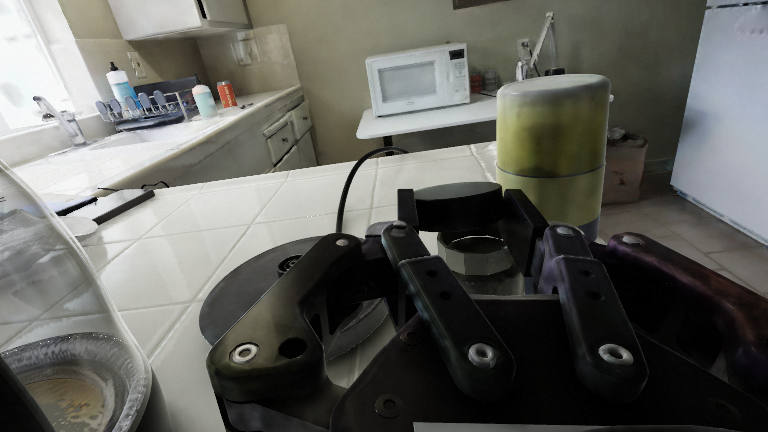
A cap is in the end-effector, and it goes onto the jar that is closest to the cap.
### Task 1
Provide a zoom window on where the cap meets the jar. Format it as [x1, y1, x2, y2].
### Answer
[340, 100, 540, 300]
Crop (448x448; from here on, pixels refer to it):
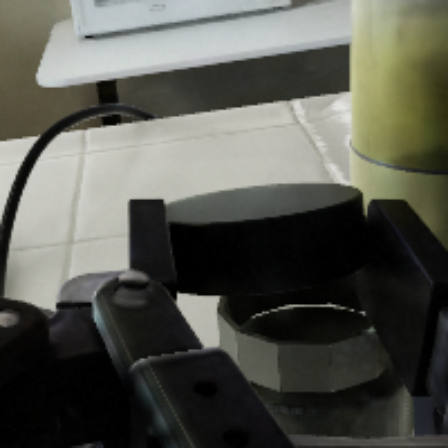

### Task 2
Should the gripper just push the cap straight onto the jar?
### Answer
Not yet. Swing the cap's upper end 12.8° closer to the camera, pivoting on its lower end. Shift the cap 9.8 mm right and 2.7 mm farther from the camera. Then guide it straight on.

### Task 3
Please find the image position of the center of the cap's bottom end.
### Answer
x=257, y=268

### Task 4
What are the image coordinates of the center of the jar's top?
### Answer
x=307, y=298

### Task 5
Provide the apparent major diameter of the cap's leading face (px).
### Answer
216

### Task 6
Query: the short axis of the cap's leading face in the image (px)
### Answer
50

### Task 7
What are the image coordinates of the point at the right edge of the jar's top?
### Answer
x=401, y=293

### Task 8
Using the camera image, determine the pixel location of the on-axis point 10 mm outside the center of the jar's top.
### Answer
x=304, y=256

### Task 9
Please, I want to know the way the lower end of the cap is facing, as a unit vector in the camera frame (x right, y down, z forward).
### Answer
[0.14, 0.97, 0.21]

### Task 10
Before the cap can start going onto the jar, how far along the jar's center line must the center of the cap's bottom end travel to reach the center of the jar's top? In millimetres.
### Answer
9.3 mm

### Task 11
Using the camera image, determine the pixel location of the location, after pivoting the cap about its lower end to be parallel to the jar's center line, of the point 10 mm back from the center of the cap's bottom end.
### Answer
x=254, y=224
